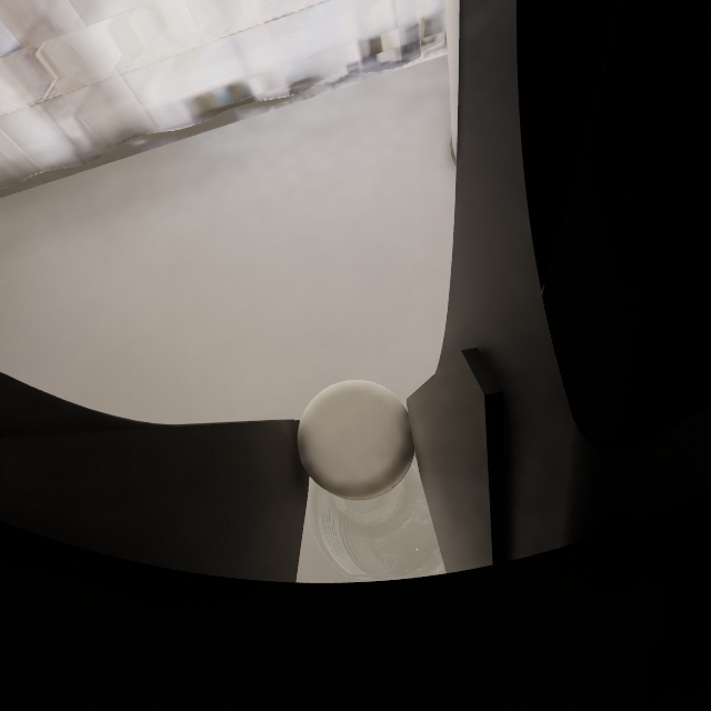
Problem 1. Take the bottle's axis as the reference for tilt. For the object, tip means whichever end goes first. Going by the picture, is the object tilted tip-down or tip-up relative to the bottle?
tip-up

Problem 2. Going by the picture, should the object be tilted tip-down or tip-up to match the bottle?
tip-down

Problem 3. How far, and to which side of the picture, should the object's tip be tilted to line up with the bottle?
4° to the right

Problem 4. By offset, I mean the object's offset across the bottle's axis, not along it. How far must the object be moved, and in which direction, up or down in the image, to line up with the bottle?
4 mm down

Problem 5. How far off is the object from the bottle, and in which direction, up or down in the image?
4 mm up

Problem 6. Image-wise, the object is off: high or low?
High

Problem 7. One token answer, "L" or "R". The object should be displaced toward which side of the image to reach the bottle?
L
